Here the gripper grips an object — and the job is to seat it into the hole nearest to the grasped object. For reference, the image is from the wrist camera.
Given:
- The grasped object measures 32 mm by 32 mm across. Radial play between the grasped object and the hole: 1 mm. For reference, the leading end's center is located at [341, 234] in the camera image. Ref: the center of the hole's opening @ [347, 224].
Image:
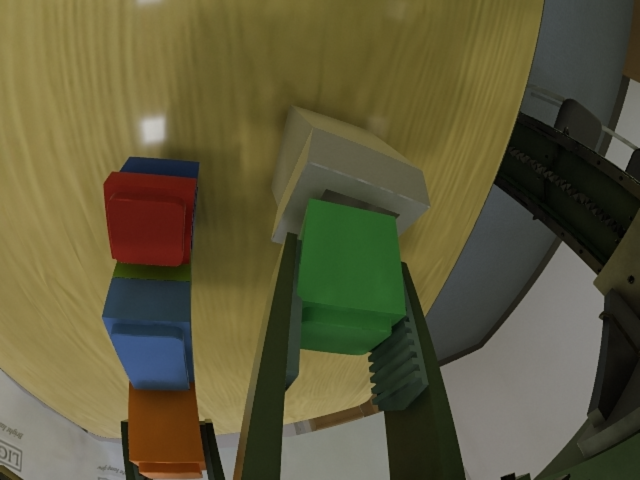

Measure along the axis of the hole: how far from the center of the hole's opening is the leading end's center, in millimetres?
12 mm
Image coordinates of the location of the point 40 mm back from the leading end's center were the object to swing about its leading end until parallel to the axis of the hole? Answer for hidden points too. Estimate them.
[336, 335]
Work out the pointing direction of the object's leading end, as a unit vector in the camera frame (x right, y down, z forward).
[0.07, -0.78, 0.62]
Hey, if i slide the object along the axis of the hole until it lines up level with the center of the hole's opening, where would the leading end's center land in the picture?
[342, 211]
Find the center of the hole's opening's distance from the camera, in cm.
12.7 cm
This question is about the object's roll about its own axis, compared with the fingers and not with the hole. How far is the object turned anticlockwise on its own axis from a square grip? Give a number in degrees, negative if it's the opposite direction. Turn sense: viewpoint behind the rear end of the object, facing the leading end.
6
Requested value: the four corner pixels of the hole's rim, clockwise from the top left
[326, 188], [400, 214], [362, 252], [299, 234]
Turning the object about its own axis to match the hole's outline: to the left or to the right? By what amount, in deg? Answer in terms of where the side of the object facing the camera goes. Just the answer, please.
right, 9°
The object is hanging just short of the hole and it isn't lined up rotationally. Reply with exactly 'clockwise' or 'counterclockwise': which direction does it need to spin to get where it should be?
clockwise
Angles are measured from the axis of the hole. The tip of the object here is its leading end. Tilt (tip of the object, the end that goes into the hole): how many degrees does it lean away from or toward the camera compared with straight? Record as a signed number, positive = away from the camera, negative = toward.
4°
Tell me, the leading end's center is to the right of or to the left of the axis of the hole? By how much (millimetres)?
left, 2 mm
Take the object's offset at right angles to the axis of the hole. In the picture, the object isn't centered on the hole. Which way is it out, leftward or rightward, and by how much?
Leftward, 2 mm
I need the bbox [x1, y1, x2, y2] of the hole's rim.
[299, 188, 400, 252]
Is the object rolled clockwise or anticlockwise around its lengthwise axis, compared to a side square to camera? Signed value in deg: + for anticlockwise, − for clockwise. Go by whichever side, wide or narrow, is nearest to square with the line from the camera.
-15
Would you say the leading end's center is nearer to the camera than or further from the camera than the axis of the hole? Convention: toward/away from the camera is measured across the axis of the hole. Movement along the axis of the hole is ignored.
nearer
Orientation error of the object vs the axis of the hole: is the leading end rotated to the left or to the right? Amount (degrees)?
left, 1°
